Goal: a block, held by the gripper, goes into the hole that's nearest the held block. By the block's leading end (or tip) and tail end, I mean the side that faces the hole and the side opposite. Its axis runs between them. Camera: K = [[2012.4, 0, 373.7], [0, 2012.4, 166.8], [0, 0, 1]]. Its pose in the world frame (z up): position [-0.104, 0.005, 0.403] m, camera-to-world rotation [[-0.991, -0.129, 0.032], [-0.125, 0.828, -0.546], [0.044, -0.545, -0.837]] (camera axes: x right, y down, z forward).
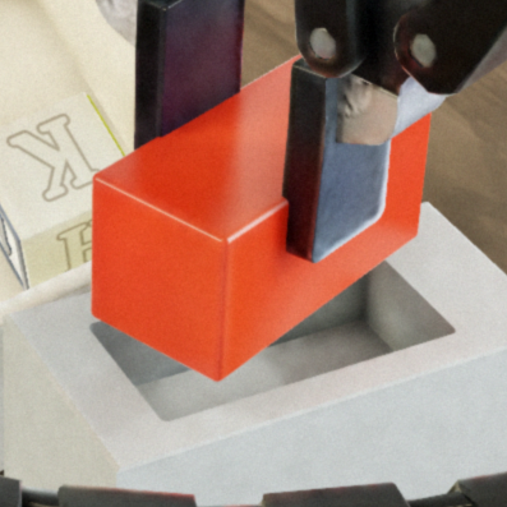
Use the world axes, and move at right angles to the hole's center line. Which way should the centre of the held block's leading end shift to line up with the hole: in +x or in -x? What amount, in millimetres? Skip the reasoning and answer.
3 mm -x
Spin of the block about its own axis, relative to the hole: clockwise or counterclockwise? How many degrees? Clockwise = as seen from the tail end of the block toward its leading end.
23° counterclockwise
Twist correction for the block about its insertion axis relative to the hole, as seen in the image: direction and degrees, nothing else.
clockwise 23°
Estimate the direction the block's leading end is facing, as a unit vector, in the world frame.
[0.00, 0.41, -0.91]
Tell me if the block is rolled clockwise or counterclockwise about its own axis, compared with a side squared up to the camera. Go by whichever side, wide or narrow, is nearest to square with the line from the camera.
clockwise
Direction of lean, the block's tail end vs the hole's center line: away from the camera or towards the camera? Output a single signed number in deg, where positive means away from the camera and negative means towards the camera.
-1
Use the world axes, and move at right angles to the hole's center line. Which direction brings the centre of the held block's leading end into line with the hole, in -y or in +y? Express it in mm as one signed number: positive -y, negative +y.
-1
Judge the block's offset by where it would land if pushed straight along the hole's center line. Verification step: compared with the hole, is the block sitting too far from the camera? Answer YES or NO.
YES
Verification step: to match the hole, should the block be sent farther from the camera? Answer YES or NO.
NO
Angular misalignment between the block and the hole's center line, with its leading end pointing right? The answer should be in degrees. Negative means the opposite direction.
0
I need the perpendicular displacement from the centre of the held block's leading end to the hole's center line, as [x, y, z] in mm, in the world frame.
[-3.4, 0.7, 0.3]
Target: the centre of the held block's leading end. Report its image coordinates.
(260, 276)
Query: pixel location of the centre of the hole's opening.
(274, 328)
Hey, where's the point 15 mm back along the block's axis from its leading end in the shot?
(265, 208)
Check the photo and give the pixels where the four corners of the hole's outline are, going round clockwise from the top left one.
(86, 324), (372, 245), (458, 332), (162, 423)
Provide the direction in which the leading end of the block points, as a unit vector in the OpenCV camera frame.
[-0.09, 0.84, 0.54]
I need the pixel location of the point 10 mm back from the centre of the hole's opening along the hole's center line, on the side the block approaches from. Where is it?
(278, 284)
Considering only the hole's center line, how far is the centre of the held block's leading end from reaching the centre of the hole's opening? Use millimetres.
11 mm
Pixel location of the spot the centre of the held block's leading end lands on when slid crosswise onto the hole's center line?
(278, 281)
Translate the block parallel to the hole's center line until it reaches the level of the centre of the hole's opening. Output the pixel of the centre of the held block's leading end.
(256, 323)
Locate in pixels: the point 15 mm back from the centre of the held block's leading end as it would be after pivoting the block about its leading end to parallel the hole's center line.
(265, 207)
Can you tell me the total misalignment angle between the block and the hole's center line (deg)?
1
